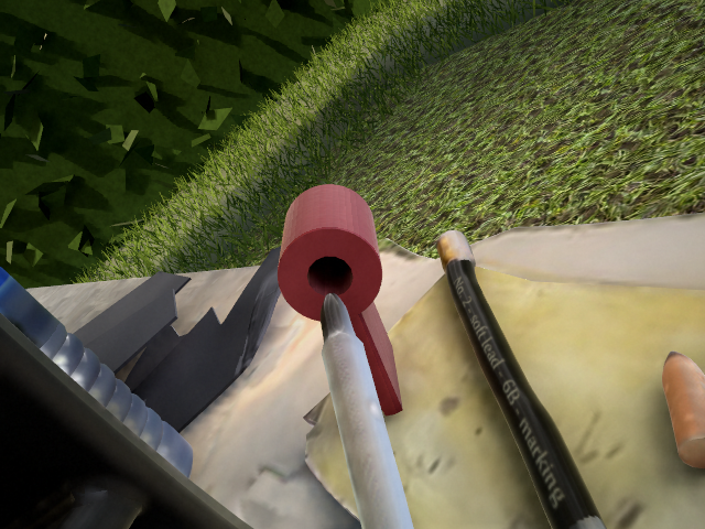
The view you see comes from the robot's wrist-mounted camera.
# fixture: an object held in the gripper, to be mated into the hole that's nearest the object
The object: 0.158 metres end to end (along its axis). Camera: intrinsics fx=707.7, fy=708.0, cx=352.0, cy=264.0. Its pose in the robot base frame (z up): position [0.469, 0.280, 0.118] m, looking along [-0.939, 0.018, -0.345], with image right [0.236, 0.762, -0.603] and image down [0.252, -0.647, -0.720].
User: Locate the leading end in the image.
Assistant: (331, 297)

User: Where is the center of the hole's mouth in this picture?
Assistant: (330, 276)

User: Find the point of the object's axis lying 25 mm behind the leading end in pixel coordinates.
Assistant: (344, 355)

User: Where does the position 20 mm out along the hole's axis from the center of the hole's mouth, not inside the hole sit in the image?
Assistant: (330, 311)

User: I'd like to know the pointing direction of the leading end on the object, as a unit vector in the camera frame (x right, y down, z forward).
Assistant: [-0.15, -0.50, 0.85]

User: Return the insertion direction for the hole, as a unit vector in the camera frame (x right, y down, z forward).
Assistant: [-0.03, -0.41, 0.91]

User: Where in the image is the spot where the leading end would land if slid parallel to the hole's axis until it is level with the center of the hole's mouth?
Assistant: (331, 285)

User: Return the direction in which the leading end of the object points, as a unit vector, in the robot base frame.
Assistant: [-0.96, 0.22, 0.16]

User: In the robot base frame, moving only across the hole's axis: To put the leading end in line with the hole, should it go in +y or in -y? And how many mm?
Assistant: +y, 1.3 mm

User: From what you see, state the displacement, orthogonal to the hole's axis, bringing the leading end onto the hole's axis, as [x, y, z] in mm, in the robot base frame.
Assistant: [0.3, 1.3, 2.2]

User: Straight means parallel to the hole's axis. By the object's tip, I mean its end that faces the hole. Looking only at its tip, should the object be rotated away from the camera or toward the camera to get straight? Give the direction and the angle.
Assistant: Away from the camera, 6°

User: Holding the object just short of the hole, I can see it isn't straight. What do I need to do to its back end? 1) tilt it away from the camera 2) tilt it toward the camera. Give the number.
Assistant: 2

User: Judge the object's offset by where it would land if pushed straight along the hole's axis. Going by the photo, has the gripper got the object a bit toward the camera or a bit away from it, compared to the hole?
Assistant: A bit away from the camera, 2.6 mm.

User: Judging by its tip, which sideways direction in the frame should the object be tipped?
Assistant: Right

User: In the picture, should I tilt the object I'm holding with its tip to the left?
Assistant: No

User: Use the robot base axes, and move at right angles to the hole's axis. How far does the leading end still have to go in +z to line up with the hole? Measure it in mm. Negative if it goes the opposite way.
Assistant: 2.2

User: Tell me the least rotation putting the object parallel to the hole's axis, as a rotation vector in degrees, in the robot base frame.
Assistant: [-2, -9, -2]
